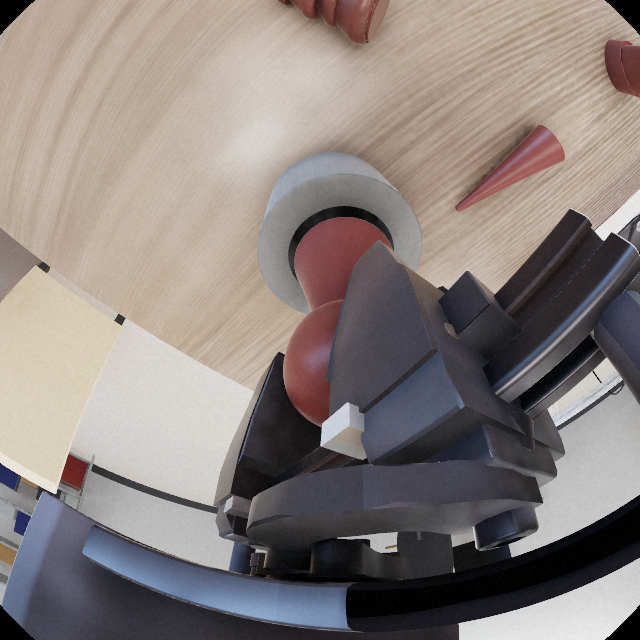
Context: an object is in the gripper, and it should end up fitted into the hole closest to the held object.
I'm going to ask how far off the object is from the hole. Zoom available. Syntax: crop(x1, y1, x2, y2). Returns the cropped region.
crop(240, 180, 440, 380)
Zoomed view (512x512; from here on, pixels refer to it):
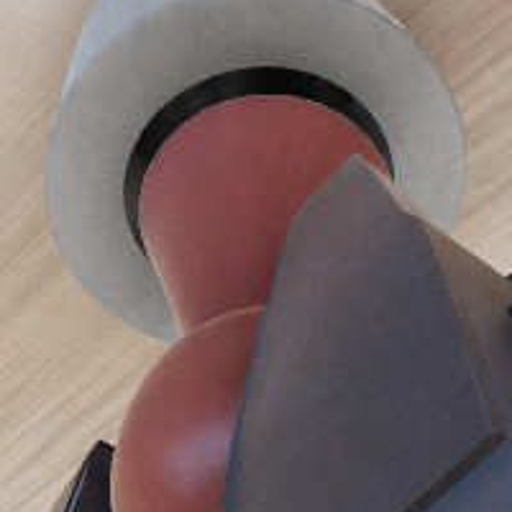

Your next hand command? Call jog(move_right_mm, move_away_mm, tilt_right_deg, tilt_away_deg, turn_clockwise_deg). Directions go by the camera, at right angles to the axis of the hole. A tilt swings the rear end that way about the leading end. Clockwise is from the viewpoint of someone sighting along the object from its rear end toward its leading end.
jog(-0.4, -0.3, 4, 4, 0)

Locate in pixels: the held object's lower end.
(267, 209)

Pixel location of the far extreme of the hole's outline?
(286, 300)

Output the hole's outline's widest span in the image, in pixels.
273 px

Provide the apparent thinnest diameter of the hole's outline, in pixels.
235 px

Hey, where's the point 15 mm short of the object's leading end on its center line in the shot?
(272, 260)

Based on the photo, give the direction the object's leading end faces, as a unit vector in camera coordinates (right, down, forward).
[0.02, -0.63, 0.78]

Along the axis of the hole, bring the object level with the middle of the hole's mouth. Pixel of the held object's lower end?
(264, 196)

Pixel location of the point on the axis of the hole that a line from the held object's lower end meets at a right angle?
(264, 208)
